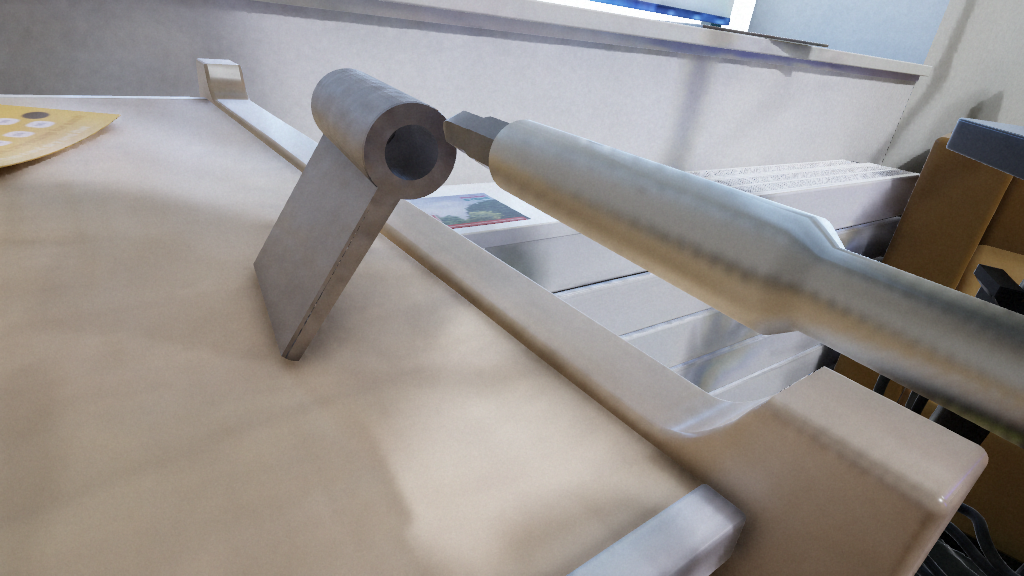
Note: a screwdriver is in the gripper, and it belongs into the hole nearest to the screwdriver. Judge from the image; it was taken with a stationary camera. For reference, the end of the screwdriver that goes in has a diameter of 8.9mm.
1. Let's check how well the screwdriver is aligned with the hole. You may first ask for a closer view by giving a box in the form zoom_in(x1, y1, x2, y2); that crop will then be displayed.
zoom_in(310, 0, 590, 280)
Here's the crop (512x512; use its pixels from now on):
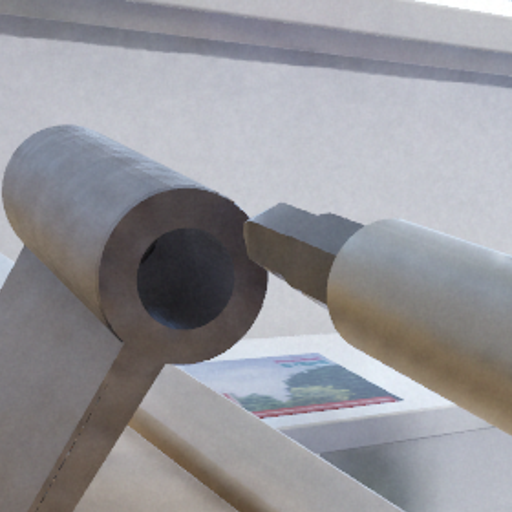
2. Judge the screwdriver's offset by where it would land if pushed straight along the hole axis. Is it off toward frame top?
Yes
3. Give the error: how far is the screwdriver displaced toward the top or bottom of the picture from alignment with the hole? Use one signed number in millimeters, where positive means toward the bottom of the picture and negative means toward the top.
-7.7 mm
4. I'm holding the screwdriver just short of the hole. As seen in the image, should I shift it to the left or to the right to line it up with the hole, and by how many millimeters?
To the left, 1.3 mm
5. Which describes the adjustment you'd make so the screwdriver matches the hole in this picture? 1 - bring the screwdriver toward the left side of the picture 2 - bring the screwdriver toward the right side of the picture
1
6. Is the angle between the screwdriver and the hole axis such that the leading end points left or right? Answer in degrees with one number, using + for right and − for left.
-1
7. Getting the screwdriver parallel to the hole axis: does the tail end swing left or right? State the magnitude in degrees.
Left, 1°
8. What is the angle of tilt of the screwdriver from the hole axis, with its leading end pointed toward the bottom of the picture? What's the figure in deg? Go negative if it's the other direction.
1
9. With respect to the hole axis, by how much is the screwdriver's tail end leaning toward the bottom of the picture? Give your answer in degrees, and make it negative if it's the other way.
-1
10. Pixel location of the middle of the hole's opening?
[186, 279]
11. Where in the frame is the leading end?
[253, 228]
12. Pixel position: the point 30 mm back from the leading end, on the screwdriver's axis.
[456, 318]
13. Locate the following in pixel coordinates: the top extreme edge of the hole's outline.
[182, 227]
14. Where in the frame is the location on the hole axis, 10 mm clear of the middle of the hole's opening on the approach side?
[224, 307]
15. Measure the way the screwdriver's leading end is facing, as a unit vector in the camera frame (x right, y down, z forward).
[-0.49, -0.40, 0.77]
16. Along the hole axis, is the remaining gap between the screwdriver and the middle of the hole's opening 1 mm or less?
No
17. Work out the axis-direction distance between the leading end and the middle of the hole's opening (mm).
14.4 mm
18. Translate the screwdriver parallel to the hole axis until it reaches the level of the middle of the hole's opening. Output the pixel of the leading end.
[193, 196]
